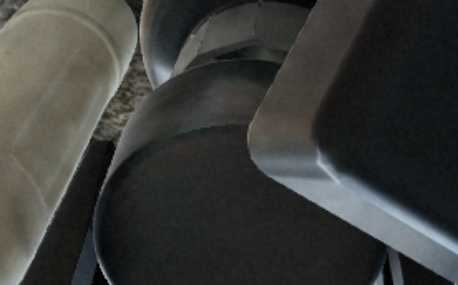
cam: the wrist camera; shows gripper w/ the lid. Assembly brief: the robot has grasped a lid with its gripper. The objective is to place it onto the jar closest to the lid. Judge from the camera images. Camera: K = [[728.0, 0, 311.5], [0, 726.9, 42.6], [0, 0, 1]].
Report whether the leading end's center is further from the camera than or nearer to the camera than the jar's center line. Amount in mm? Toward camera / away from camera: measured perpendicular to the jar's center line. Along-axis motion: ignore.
Further, 1.8 mm

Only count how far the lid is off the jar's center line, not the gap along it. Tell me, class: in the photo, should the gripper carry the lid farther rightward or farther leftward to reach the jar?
It should carry it farther rightward.
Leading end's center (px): (249, 169)
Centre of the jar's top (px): (265, 134)
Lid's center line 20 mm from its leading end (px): (243, 247)
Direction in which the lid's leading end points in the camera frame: [-0.03, -0.46, 0.89]
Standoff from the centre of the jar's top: 8.7 mm
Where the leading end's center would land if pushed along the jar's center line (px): (254, 140)
